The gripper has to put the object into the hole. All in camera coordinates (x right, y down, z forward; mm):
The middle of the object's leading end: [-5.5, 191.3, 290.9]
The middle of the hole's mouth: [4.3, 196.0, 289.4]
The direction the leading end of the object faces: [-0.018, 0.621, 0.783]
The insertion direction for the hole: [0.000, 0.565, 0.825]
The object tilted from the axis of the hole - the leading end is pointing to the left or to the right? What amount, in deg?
1.0° left
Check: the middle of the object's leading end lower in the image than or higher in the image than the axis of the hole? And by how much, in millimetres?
5 mm higher
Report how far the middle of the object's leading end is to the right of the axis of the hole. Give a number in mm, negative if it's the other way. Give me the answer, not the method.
-10
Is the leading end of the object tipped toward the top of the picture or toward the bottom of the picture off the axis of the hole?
down
